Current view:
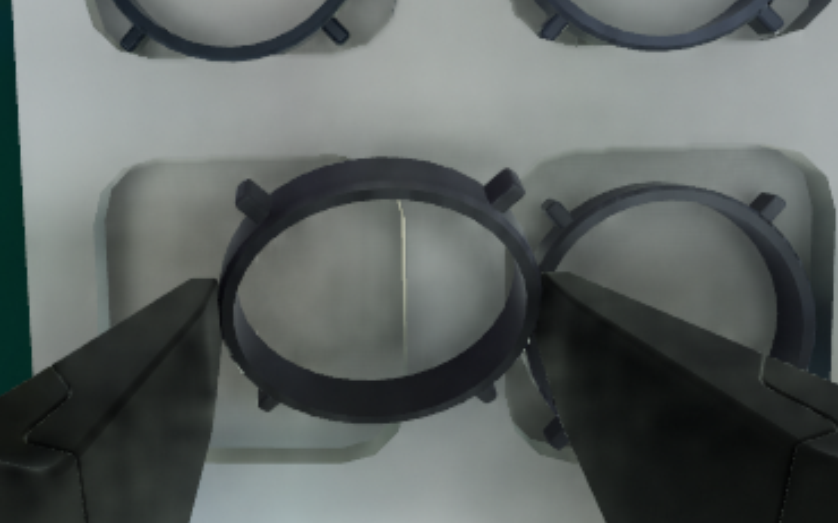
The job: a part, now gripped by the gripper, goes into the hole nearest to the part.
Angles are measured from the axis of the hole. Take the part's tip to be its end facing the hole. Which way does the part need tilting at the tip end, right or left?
Right

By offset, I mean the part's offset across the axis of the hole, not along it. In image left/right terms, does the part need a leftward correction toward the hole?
Yes

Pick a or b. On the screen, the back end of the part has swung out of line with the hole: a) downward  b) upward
a

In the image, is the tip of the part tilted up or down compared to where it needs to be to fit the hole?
up

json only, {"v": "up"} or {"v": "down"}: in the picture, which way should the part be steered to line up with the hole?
{"v": "down"}

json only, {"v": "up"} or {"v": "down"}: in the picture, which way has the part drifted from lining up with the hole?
{"v": "up"}

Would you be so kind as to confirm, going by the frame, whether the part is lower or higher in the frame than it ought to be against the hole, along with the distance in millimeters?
Higher, 7 mm
